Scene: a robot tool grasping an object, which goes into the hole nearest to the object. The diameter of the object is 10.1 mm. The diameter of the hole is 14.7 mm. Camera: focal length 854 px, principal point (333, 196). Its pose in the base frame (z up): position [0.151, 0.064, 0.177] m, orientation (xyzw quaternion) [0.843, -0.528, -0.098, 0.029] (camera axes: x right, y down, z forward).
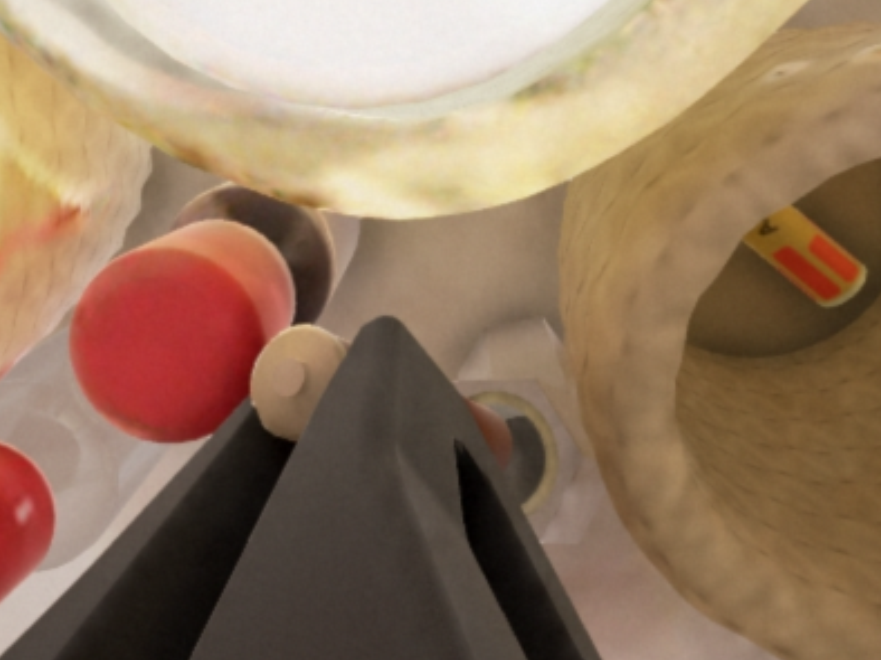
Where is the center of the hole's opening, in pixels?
(494, 456)
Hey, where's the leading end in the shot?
(476, 446)
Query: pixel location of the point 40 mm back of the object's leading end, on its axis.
(314, 387)
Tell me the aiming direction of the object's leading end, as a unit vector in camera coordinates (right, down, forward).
[0.50, 0.37, 0.78]
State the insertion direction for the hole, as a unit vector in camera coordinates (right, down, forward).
[0.50, 0.33, 0.80]
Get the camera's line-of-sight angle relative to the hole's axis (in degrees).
21 degrees
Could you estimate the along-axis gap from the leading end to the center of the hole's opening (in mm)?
11.7 mm
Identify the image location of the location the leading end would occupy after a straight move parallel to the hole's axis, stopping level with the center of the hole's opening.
(506, 454)
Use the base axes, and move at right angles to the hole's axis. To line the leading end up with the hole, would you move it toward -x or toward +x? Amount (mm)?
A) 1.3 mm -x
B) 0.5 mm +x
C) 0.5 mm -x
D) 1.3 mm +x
A
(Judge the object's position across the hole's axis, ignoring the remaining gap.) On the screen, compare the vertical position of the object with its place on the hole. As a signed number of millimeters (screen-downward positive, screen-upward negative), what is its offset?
-0.7 mm
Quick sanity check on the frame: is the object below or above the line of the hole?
Above
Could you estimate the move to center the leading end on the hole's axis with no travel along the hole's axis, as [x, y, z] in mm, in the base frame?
[-1.3, 1.3, -0.5]
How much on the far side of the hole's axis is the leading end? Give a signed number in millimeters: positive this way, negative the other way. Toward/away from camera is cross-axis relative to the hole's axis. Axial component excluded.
-1.7
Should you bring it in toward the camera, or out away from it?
Out away from it
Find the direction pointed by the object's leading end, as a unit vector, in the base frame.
[-0.26, -0.57, -0.78]
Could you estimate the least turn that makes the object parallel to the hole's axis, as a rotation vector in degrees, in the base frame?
[1, -1, 0]
